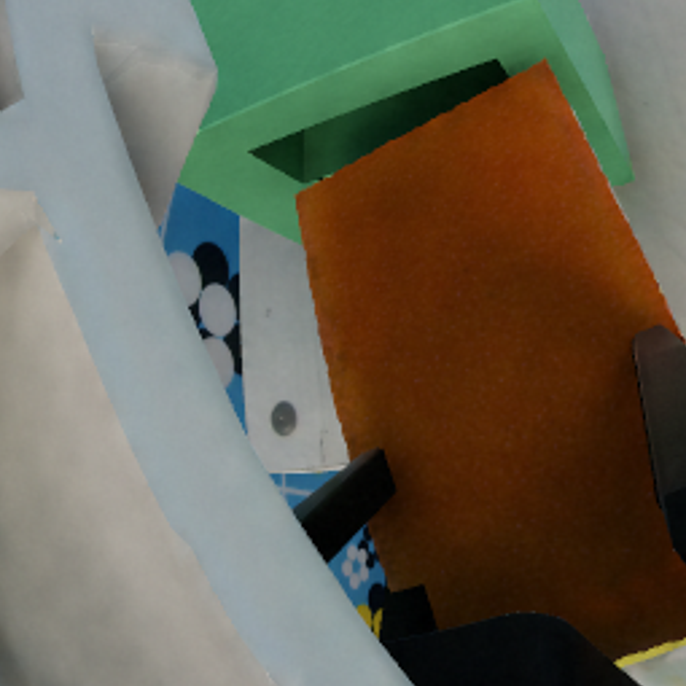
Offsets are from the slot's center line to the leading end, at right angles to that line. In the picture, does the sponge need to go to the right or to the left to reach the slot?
It needs to go to the left.

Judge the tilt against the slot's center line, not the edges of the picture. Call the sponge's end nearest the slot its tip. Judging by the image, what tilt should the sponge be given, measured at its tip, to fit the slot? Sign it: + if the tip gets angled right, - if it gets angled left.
10°

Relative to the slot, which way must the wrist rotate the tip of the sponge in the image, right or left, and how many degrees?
Right, 10 degrees

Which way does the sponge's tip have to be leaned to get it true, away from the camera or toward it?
Toward

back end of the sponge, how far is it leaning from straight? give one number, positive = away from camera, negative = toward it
-6°
